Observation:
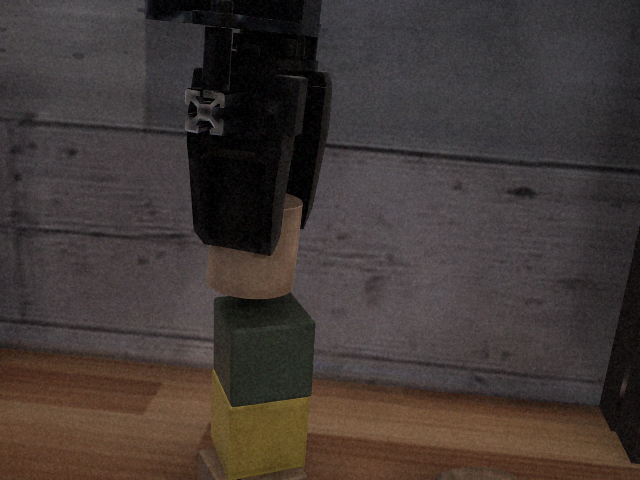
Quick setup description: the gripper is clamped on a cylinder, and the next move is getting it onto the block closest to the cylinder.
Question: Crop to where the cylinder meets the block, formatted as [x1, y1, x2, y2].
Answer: [130, 200, 340, 410]
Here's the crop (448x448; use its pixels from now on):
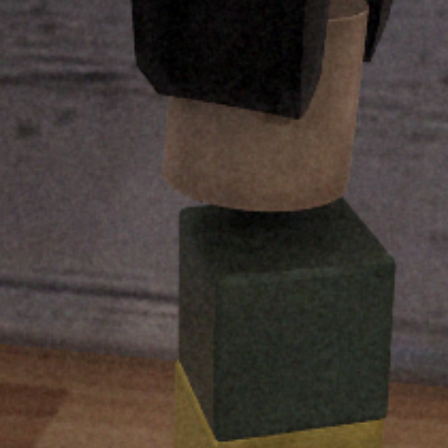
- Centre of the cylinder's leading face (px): [256, 177]
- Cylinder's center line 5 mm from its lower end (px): [258, 146]
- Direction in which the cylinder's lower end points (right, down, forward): [-0.11, 0.96, 0.27]
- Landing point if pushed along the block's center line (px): [253, 237]

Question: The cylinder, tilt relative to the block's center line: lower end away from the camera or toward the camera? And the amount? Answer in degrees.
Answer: Toward, 3.4°

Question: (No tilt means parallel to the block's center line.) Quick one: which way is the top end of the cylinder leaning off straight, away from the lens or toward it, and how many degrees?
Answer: Away from the lens, 3.4°

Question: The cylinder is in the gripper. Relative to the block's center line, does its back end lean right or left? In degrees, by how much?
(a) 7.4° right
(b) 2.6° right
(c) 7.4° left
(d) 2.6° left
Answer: b

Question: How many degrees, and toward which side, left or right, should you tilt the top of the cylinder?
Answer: 2.6 degrees, left

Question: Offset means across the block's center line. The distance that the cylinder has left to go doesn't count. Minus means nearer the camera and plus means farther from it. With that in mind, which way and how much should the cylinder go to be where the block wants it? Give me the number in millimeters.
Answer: +2.7 mm

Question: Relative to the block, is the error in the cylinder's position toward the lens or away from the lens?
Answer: Toward the lens
